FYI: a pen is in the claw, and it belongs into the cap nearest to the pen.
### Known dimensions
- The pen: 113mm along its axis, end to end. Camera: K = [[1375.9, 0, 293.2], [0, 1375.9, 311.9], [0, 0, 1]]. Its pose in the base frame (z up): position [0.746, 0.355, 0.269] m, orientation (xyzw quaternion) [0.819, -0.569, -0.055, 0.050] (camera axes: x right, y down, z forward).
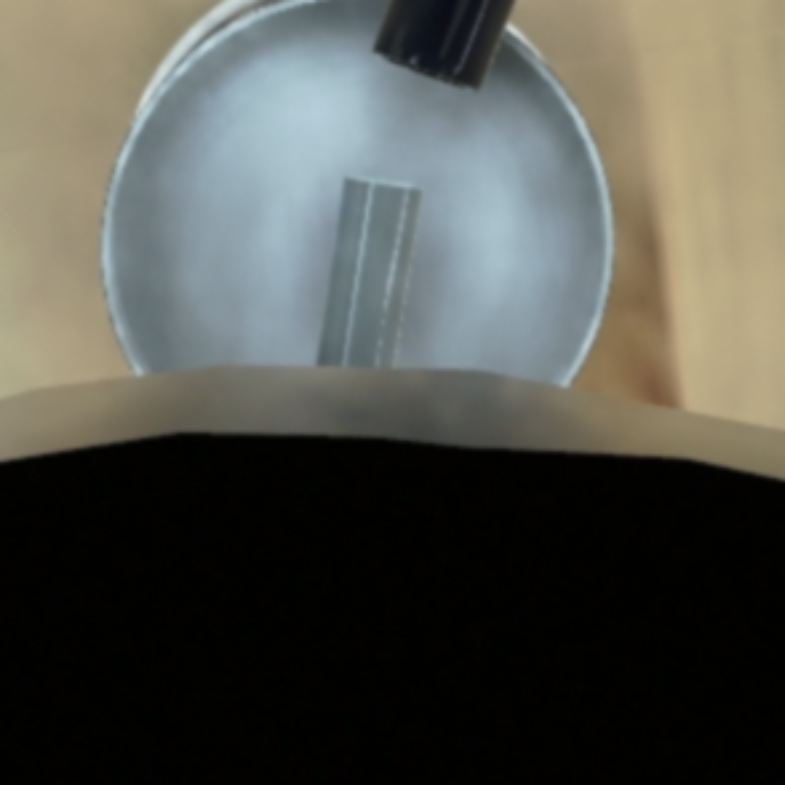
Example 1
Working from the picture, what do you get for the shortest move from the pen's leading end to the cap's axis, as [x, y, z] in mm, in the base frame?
[0.0, 0.0, 0.0]
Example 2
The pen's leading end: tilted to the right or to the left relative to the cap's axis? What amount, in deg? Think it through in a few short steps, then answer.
Leading end at [383, 182]
10 mm back along its center line: [369, 269]
If it were straight, that would be at [352, 265]
The difference has a component of 18.1 px to the right
At about 8.84 px/mm, that's 18.1 / 8.84 = 2.0 mm
Its back end leans asin(2.0 / 10) = 12° that way, so its leading end points to the left
Answer: 12° left
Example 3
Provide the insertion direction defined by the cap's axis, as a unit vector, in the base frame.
[1.00, 0.00, 0.01]
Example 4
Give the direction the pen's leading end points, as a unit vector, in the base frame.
[0.98, 0.21, 0.01]
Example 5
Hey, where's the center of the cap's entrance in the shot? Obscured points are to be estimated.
[425, 72]
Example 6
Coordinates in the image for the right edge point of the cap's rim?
[469, 89]
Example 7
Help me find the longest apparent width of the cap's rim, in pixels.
93
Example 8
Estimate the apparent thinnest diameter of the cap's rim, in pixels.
4
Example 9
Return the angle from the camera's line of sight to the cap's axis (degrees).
88
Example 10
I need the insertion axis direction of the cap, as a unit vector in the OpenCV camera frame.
[0.35, -0.93, -0.16]
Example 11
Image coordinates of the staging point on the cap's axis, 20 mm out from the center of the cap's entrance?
[361, 241]
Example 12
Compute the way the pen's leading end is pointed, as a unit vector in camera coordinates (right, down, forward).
[0.15, -0.98, -0.16]
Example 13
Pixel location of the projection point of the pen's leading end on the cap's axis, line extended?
[383, 182]
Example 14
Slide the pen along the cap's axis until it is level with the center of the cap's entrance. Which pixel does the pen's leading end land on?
[425, 72]
